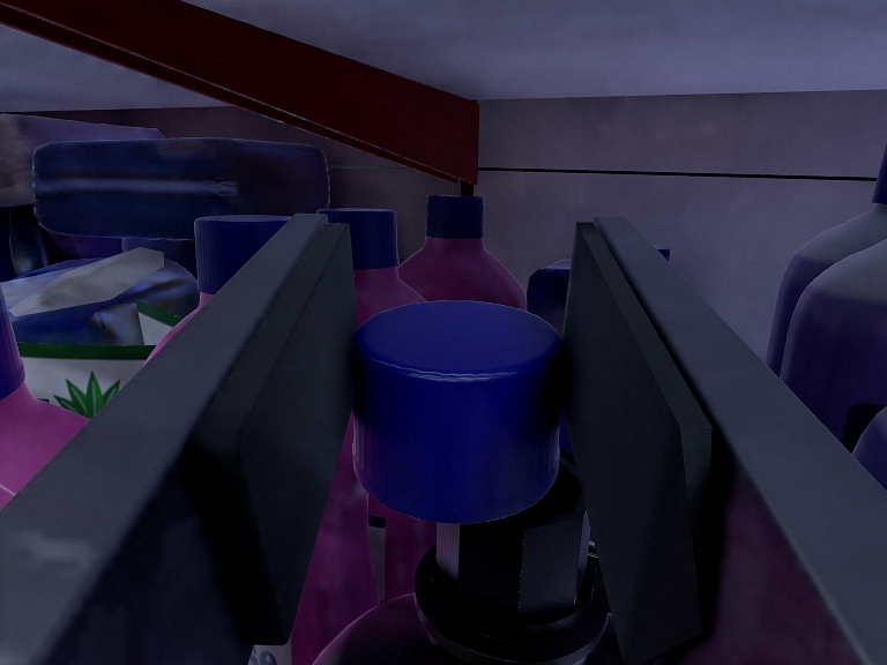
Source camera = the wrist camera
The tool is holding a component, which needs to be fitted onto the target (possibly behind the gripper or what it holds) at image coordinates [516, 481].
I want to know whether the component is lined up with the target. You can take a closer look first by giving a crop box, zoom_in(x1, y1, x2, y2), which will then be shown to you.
zoom_in(190, 140, 670, 620)
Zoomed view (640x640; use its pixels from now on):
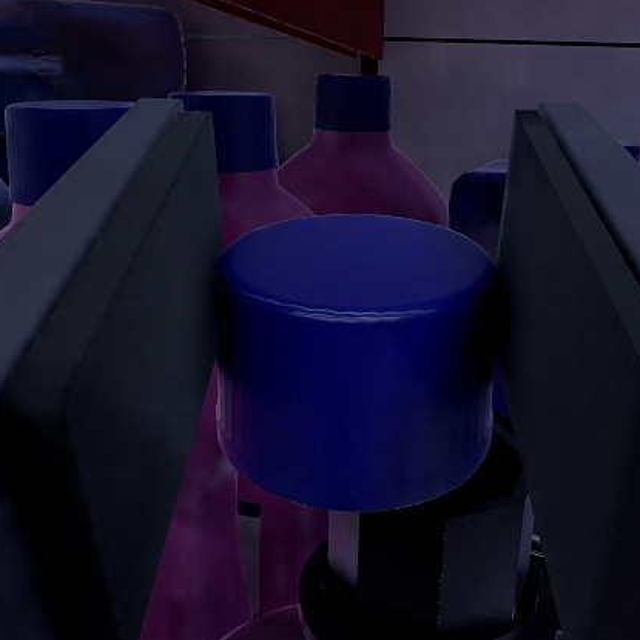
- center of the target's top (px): (435, 455)
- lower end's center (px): (353, 421)
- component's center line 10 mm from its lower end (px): (355, 337)
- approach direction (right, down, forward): [-0.02, 0.96, 0.28]
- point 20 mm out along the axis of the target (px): (447, 284)
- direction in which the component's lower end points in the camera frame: [-0.01, 0.93, 0.37]
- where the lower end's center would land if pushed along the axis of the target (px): (352, 467)
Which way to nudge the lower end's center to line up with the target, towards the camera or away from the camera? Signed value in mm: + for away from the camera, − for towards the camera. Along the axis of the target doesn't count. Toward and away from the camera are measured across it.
3.8
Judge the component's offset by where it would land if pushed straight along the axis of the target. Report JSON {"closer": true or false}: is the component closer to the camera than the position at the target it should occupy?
{"closer": true}
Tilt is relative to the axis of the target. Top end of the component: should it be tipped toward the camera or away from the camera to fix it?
away
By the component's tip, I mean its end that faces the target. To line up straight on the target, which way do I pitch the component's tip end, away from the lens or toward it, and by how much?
Toward the lens, 6°
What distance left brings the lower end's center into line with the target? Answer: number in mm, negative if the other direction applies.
-9.0
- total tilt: 6 degrees
